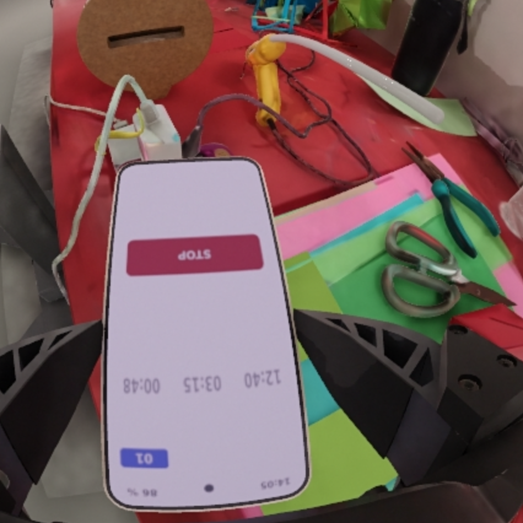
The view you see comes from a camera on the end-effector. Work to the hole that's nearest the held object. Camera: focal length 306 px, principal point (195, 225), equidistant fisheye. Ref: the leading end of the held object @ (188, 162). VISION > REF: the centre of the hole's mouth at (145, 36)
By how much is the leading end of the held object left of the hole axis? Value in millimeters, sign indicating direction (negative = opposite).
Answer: -10.6
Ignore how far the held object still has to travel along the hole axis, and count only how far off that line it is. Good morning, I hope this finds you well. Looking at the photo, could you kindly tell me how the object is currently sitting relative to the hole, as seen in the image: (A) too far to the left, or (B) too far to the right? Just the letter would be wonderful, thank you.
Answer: B
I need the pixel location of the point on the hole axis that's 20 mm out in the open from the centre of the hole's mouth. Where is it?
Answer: (147, 43)
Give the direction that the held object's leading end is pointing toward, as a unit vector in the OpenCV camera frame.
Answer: [-0.06, -0.85, 0.53]
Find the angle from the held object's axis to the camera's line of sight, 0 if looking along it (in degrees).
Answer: 46.3
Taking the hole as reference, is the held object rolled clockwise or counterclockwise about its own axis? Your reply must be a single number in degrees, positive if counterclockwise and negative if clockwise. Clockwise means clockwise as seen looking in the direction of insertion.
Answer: -1.0
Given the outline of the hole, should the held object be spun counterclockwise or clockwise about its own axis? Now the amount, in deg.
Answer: 1.0° counterclockwise
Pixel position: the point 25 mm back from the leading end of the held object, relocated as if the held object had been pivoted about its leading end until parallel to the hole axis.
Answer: (197, 197)
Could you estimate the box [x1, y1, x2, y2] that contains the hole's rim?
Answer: [105, 25, 185, 49]
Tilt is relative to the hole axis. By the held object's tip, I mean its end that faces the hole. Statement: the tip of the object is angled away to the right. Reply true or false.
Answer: true
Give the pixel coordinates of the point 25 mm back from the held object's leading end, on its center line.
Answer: (190, 198)
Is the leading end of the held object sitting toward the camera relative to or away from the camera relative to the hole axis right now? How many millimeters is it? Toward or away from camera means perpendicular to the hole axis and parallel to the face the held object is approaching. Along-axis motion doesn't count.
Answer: 3.5 mm toward
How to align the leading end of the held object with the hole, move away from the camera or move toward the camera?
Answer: away
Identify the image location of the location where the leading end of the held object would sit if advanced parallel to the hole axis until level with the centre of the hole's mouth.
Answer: (154, 31)
